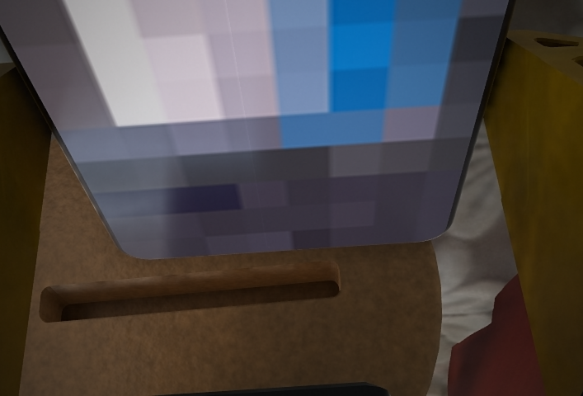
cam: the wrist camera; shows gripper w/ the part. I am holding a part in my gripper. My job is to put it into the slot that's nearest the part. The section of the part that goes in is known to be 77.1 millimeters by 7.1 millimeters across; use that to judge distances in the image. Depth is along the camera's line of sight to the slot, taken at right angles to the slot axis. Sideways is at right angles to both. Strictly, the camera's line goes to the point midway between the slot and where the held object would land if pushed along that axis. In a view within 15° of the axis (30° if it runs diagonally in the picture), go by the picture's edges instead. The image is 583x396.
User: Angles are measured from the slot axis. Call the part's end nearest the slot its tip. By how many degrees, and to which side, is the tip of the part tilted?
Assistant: 3° to the left

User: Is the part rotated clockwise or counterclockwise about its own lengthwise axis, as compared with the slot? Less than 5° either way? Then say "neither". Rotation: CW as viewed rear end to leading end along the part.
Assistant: neither

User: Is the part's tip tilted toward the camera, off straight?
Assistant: Yes.

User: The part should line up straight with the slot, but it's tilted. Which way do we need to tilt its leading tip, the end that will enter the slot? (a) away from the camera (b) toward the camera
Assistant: a

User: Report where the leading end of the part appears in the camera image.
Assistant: (284, 241)

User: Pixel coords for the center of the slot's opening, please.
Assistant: (189, 291)

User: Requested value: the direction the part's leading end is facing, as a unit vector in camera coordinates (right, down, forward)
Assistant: [0.03, 0.54, 0.84]

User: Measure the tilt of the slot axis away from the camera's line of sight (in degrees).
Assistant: 22°

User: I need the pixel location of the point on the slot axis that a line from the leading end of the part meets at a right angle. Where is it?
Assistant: (170, 259)

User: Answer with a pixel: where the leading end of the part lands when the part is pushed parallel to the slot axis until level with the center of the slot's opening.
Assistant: (290, 275)
